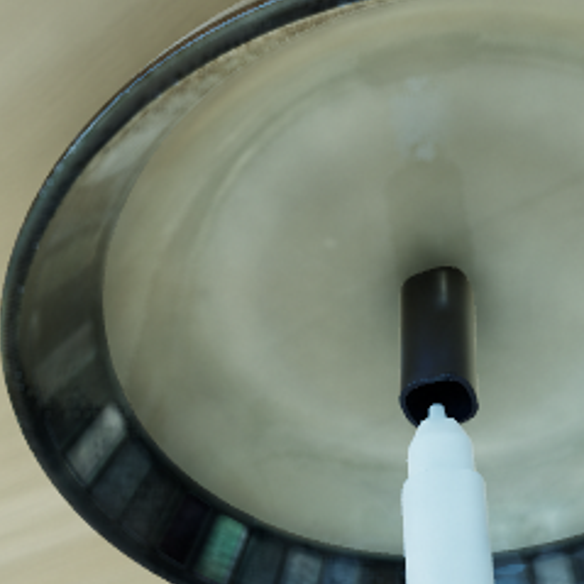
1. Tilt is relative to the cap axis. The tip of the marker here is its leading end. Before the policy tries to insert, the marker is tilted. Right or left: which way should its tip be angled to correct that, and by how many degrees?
Right, 2 degrees

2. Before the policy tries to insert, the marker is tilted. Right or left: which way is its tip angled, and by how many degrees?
Left, 2 degrees

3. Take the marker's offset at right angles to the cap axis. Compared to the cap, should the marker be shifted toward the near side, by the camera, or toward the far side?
Toward the far side, 2 mm.

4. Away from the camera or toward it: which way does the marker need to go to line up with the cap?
away
